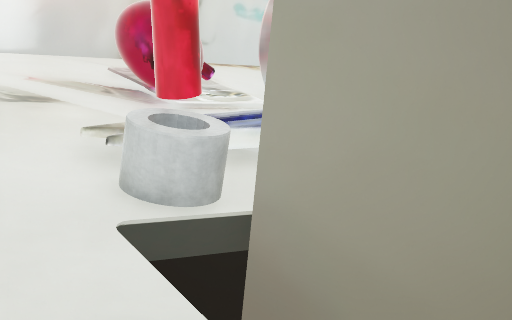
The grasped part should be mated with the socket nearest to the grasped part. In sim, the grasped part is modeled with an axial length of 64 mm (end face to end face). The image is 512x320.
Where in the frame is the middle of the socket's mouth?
(179, 121)

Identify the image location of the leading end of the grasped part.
(178, 95)

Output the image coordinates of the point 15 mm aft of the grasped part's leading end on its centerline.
(178, 45)

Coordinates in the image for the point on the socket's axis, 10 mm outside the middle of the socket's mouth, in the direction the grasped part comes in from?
(183, 87)

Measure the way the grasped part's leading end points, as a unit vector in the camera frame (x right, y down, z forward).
[-0.04, 0.94, 0.34]

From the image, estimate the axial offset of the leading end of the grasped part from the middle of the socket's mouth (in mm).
7

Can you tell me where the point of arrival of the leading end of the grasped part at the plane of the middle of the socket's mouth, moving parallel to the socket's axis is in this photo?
(175, 118)

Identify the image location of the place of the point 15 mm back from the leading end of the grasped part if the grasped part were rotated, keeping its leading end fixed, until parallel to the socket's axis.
(185, 45)

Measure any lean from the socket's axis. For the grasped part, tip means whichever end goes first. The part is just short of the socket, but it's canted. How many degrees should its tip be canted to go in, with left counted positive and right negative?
+7°

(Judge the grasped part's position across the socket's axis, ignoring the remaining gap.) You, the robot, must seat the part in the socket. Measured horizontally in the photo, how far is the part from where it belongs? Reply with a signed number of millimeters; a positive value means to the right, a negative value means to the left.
-1 mm

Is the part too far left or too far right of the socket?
left

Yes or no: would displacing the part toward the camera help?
Yes

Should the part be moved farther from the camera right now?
No
